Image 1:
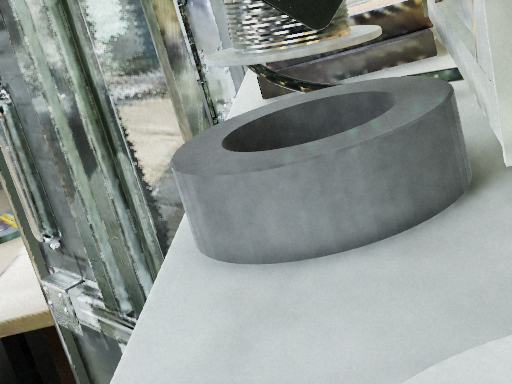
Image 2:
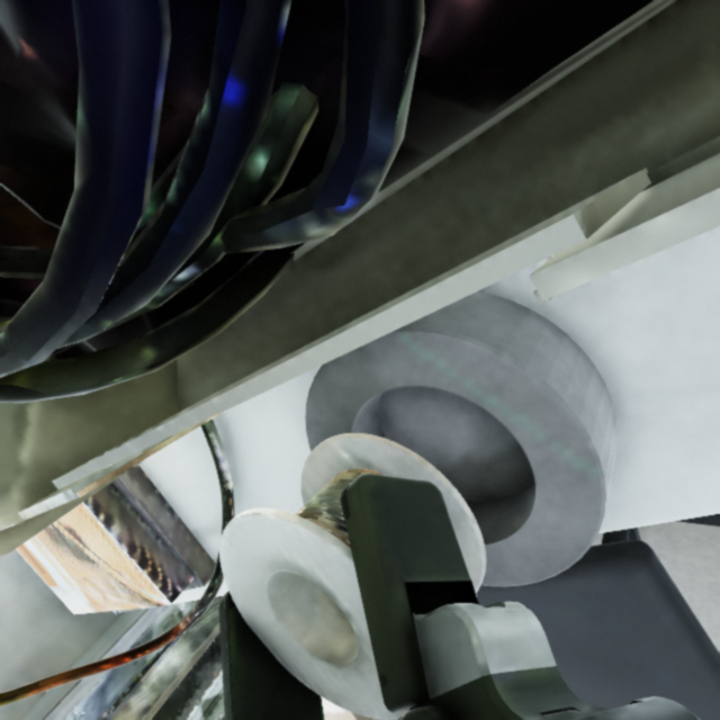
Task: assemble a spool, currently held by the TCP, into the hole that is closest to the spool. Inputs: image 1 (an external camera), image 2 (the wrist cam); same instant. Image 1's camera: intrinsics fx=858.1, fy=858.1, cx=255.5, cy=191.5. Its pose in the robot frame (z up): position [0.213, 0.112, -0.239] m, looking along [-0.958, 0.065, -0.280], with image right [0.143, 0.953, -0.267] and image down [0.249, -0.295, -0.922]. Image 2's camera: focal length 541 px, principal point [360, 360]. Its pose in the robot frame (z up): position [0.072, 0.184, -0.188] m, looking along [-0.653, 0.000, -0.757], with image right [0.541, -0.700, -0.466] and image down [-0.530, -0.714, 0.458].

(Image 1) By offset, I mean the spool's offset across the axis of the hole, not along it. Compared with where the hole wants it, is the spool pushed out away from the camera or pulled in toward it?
Pushed out
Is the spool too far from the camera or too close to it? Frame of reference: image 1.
Too far from the camera, by 5.6 mm.
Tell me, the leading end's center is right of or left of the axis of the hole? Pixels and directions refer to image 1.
right
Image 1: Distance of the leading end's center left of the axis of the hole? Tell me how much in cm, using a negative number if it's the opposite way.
-0.11
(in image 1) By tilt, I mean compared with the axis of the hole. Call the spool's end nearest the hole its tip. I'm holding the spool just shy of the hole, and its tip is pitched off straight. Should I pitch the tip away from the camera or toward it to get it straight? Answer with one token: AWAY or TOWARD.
AWAY
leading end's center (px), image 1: [293, 48]
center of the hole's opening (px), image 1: [308, 119]
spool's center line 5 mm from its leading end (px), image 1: [290, 31]
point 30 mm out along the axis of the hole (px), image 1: [281, 18]
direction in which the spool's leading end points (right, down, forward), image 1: [0.18, 0.95, 0.25]
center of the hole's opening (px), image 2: [435, 470]
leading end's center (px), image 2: [387, 523]
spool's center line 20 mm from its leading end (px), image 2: [340, 580]
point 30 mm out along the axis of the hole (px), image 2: [387, 551]
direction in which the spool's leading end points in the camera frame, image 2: [0.54, -0.40, 0.74]
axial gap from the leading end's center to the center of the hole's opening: 2.01 cm
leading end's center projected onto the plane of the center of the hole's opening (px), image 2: [418, 473]
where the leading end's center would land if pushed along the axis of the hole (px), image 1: [310, 115]
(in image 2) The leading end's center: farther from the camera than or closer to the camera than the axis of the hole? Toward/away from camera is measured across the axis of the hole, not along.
farther
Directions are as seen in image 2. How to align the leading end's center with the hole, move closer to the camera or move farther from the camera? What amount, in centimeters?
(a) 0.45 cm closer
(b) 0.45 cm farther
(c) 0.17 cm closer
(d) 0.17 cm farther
a
